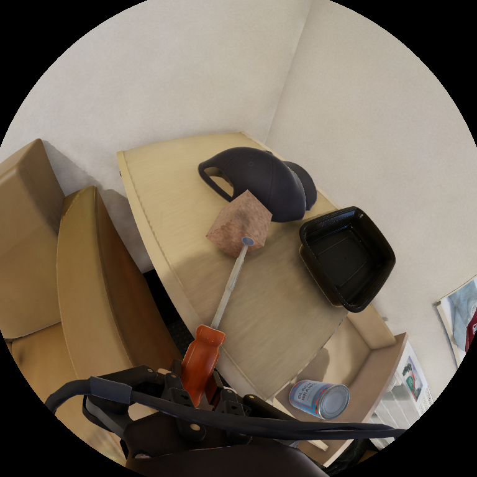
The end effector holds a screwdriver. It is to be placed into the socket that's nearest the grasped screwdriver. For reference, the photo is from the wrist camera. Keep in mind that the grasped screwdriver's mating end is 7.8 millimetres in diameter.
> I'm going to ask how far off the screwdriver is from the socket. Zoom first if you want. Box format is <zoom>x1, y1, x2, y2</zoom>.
<zoom>210, 210, 310, 310</zoom>
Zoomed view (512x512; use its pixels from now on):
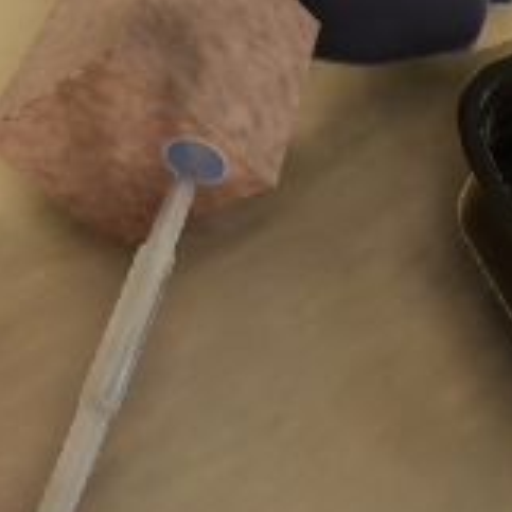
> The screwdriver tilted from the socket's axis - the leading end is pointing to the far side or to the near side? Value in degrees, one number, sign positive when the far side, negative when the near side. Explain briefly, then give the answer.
If it were straight, the screwdriver would be seen about 53° from end-on
It's seen about 62° from end-on
Its back end leans 62 - 53 = 9° to the far side, so its leading end points to the near side
Answer: -9
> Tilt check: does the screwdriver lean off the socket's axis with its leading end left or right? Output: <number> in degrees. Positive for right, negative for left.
1
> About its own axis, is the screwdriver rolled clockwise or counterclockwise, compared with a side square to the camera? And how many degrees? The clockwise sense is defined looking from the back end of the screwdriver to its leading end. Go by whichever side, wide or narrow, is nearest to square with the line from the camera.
Can't tell exactly from this view: probably between 37° clockwise and 2° clockwise. A closer look or another angle would help.
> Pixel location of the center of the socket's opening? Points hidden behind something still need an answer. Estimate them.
[195, 161]
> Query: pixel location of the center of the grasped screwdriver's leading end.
[190, 167]
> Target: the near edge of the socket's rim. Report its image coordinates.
[201, 143]
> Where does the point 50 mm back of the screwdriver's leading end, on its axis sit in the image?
[110, 375]
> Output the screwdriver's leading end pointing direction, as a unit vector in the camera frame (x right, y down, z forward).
[0.34, -0.81, 0.48]
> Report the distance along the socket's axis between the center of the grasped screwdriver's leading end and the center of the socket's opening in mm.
0.7 mm
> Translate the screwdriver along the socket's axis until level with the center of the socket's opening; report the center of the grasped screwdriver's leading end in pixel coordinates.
[191, 164]
